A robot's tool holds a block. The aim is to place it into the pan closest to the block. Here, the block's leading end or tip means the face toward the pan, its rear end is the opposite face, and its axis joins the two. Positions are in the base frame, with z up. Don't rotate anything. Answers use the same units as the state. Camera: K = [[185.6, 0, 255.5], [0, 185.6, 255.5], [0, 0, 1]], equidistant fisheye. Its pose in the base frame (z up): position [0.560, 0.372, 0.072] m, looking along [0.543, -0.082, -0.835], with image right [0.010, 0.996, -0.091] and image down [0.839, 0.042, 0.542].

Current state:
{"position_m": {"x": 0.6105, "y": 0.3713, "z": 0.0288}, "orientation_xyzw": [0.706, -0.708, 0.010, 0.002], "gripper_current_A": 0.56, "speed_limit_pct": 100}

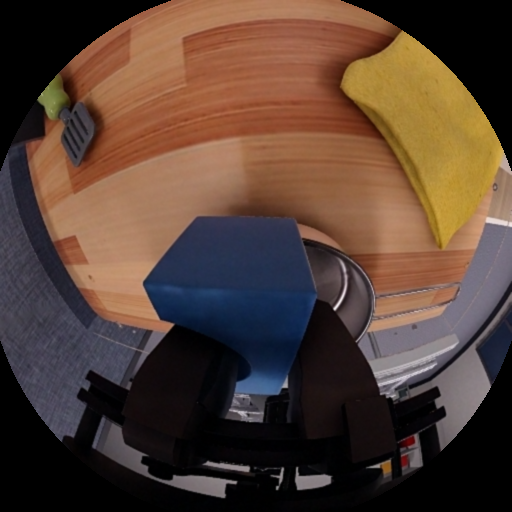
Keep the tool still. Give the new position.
{"x": 0.6105, "y": 0.3713, "z": 0.0288}
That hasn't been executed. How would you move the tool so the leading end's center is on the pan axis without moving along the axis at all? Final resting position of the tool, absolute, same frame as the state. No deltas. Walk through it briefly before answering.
Now at {"x": 0.6105, "y": 0.3713, "z": 0.0288}
Move by {"x": 0.0264, "y": 0.0124, "z": 0.0000}
x: 0.6105 + 0.0264 = 0.6369
y: 0.3713 + 0.0124 = 0.3837
z: 0.0288 + 0.0000 = 0.0288
Answer: {"x": 0.6369, "y": 0.3837, "z": 0.0288}
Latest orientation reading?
[0.706, -0.708, 0.010, 0.002]
